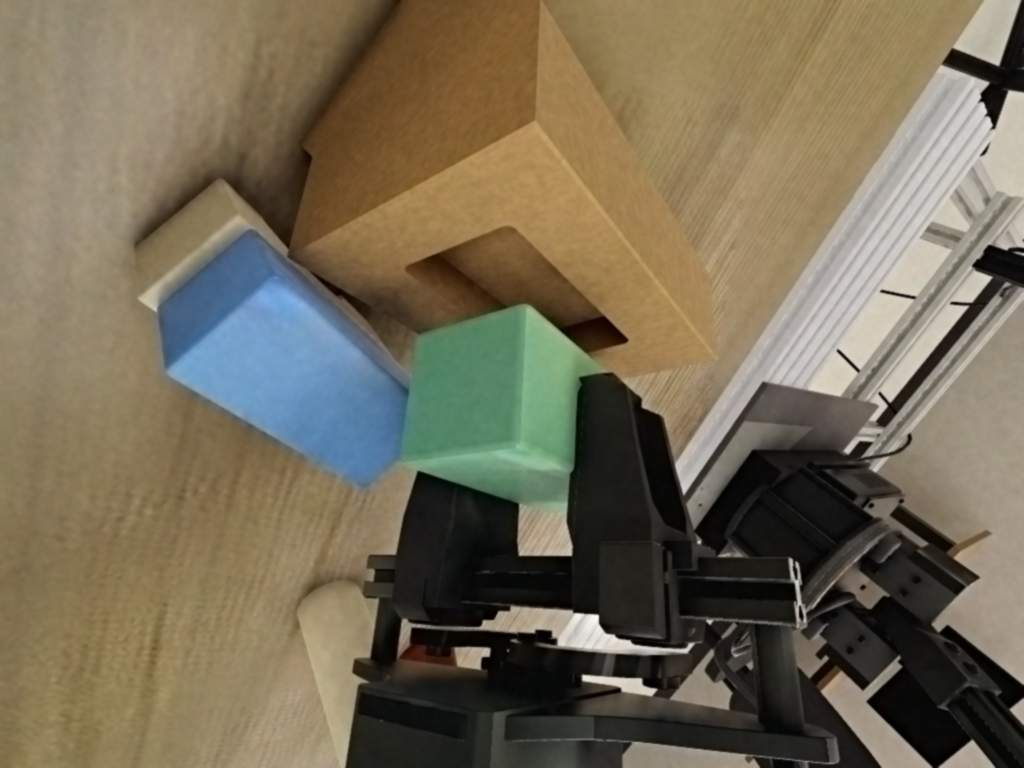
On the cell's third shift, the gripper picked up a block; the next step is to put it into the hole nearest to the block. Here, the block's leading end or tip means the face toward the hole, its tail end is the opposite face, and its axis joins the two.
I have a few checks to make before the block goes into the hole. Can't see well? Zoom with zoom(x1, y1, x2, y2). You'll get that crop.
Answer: zoom(280, 120, 680, 520)
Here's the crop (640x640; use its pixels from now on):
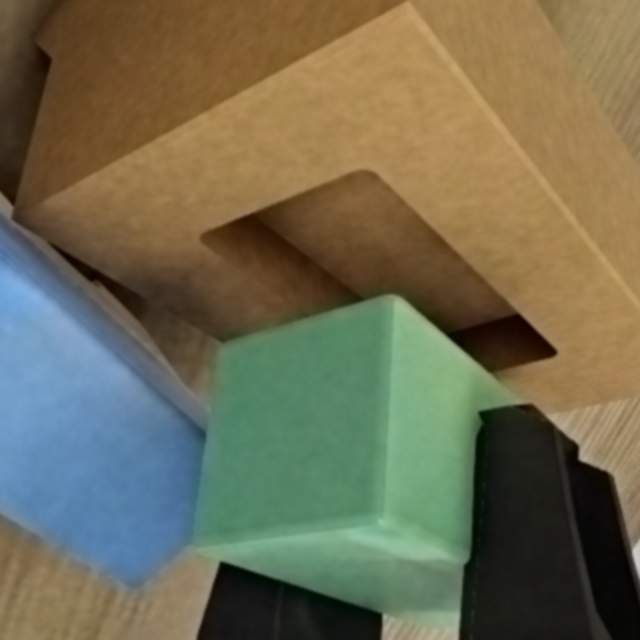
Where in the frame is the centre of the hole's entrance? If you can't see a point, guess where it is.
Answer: (396, 302)
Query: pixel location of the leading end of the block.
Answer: (416, 397)
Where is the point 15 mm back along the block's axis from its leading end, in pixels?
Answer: (412, 490)
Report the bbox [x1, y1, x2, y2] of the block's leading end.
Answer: [214, 282, 579, 470]
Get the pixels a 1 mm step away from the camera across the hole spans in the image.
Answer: 3.3
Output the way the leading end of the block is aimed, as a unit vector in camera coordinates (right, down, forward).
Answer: [0.05, -0.92, 0.39]
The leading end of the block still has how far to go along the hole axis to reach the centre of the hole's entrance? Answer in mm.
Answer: 15.4 mm
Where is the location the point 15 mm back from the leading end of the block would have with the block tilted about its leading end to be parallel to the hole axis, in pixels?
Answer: (413, 490)
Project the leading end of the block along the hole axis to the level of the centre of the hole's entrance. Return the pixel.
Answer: (418, 311)
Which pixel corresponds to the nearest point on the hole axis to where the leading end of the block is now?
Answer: (392, 390)
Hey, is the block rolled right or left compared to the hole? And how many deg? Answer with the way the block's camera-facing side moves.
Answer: 1° right
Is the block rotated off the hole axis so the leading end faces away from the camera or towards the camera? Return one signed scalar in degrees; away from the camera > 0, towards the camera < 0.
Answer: 0
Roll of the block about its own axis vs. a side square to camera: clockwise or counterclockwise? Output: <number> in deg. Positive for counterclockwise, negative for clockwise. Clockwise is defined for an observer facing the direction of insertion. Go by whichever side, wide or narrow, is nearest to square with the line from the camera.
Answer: 32
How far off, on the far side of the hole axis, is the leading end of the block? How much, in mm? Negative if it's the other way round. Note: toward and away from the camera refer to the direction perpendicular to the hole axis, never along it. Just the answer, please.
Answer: 2.6
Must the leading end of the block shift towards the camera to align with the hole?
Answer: yes
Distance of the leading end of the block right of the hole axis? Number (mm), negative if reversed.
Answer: 3.6
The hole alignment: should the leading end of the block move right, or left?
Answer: left
